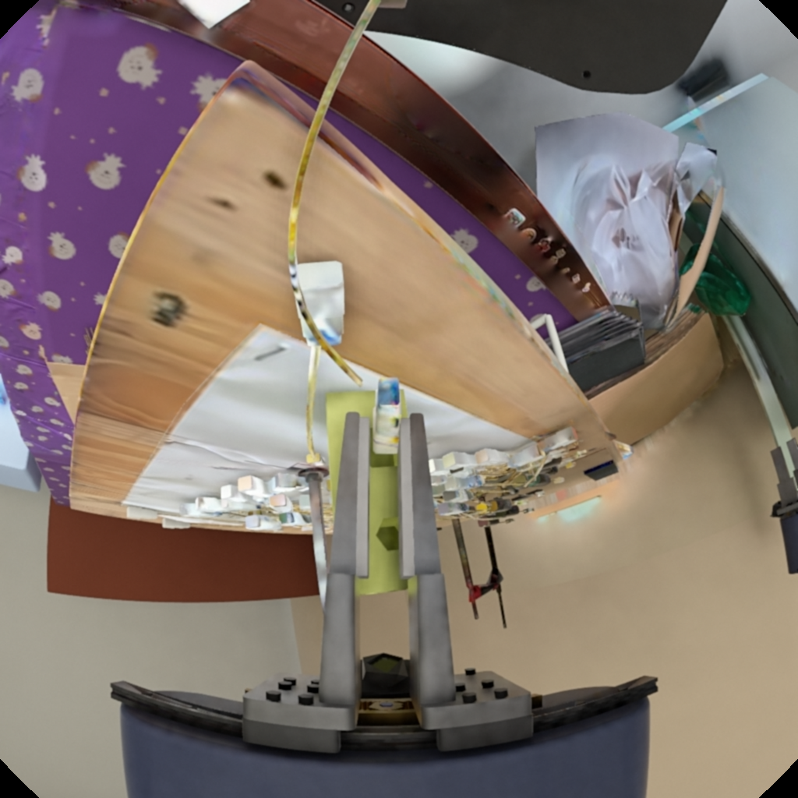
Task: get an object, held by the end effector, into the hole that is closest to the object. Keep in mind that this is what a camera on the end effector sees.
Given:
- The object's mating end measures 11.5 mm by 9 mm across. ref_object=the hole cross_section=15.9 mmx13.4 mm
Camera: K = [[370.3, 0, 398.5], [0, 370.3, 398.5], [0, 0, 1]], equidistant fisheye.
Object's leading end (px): (385, 439)
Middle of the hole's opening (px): (384, 446)
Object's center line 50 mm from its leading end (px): (392, 345)
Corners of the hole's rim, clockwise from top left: (364, 428), (399, 425), (404, 465), (368, 468)
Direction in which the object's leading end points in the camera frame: [-0.06, 0.55, 0.83]
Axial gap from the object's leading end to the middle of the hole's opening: 7 mm
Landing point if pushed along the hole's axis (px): (383, 446)
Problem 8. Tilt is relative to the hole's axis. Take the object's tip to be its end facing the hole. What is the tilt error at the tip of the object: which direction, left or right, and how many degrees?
Right, 5°
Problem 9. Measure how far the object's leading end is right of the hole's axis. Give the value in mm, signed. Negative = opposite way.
0
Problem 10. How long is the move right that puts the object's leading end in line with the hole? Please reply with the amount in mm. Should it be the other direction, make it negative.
0
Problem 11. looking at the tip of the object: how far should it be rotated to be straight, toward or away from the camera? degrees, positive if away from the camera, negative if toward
+4°
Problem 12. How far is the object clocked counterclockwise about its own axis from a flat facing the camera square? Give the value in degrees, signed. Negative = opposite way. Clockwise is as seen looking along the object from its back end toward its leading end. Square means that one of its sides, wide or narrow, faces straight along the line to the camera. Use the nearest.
+5
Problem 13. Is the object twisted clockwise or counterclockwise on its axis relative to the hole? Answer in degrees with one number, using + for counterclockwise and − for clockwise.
-6
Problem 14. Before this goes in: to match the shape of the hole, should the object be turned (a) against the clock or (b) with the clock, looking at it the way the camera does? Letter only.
a
